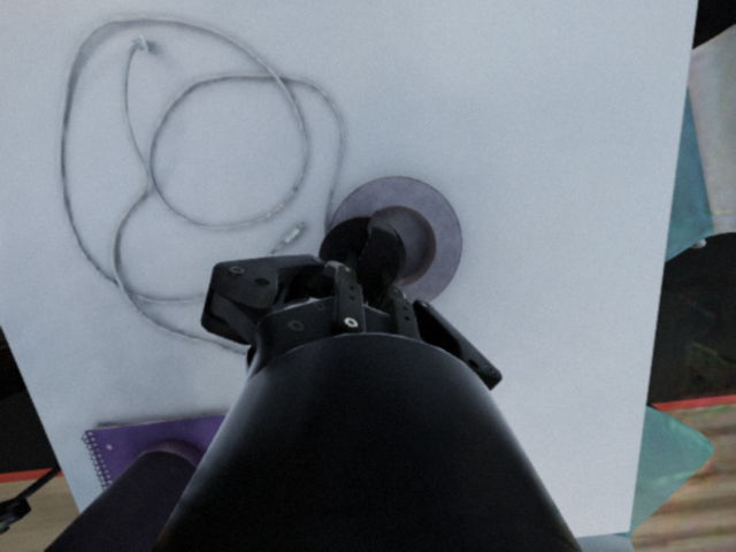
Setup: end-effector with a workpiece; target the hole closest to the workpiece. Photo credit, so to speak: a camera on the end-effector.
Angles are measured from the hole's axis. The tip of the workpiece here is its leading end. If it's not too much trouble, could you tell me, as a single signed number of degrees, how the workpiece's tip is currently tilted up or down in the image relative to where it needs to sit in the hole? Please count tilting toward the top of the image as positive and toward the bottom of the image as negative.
+11°
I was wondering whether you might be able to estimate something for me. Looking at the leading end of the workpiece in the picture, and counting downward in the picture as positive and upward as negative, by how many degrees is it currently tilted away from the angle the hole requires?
-11°
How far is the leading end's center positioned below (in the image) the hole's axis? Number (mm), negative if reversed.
7.6
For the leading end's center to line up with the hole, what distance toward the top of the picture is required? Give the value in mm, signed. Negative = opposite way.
7.6
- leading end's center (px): (362, 257)
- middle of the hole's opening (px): (394, 248)
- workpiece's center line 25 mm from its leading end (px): (362, 266)
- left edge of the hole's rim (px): (353, 248)
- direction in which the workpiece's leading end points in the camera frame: [-0.03, -0.38, 0.92]
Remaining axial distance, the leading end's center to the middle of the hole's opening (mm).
Hard to tell from nearly end-on: probably 1 to 25 mm. A look from the side would settle it.
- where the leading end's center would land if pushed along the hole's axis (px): (362, 256)
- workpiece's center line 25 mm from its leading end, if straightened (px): (362, 260)
